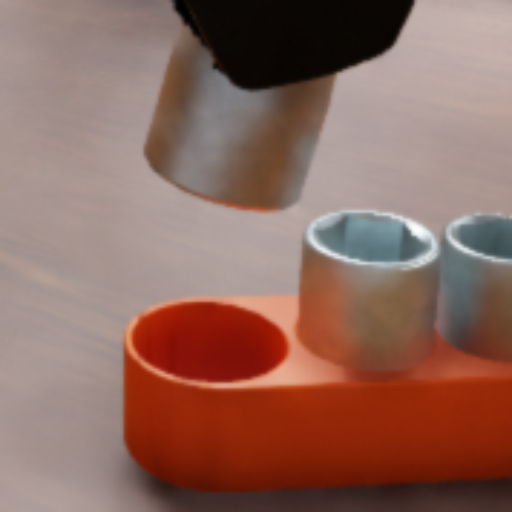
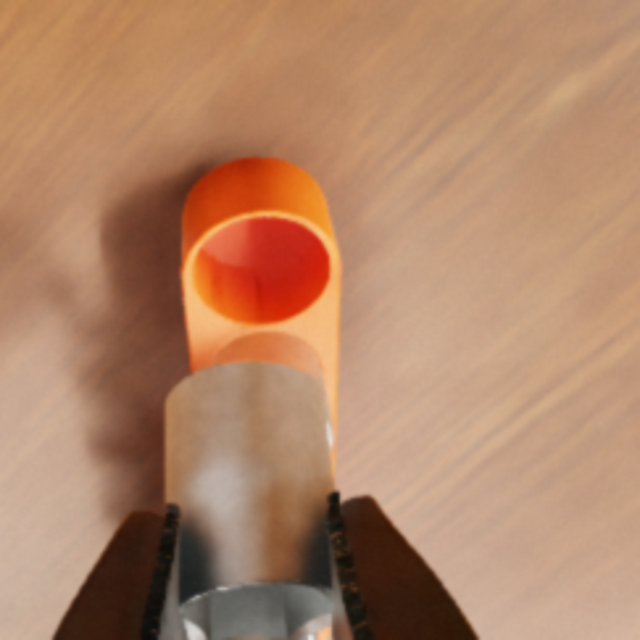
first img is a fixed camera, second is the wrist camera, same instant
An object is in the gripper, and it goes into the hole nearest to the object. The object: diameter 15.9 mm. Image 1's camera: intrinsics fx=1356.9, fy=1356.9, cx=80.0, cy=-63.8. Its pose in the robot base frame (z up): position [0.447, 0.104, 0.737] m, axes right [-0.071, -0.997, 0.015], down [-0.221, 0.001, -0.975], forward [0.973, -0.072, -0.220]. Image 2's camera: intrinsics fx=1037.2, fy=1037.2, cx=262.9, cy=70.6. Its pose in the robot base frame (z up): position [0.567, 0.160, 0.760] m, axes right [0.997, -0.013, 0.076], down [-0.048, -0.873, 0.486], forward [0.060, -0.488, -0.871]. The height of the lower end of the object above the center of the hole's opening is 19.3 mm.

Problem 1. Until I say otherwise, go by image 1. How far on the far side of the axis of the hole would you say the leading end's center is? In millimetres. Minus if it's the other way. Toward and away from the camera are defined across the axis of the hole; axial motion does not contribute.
-3.1
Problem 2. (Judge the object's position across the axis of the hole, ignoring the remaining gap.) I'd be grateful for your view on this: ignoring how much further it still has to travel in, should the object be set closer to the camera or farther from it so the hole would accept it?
farther
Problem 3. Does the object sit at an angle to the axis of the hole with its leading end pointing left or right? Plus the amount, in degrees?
left, 14°
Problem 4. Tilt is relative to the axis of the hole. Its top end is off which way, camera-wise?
Away from the camera.
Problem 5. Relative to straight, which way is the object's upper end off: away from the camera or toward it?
Its upper end is off away from the camera.
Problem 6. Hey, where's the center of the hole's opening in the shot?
x=209, y=339
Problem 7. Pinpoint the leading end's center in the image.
x=220, y=176
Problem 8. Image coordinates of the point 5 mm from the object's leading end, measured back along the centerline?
x=234, y=129
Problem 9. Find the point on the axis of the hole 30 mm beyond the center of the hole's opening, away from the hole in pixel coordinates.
x=220, y=61
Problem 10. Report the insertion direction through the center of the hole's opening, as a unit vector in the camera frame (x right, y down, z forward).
[-0.01, 0.98, 0.22]
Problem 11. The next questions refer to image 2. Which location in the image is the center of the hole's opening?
x=261, y=272
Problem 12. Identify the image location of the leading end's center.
x=244, y=399
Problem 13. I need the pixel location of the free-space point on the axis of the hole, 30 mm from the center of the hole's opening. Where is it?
x=285, y=487
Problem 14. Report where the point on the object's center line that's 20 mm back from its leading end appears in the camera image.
x=259, y=610
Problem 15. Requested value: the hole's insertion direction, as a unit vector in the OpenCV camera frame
[-0.08, -0.49, 0.87]
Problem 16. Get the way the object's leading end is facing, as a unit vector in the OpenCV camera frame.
[-0.08, -0.68, 0.73]
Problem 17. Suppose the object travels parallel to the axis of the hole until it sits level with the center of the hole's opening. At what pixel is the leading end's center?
x=234, y=273
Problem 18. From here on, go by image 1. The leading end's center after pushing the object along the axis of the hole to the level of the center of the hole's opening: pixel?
x=213, y=355
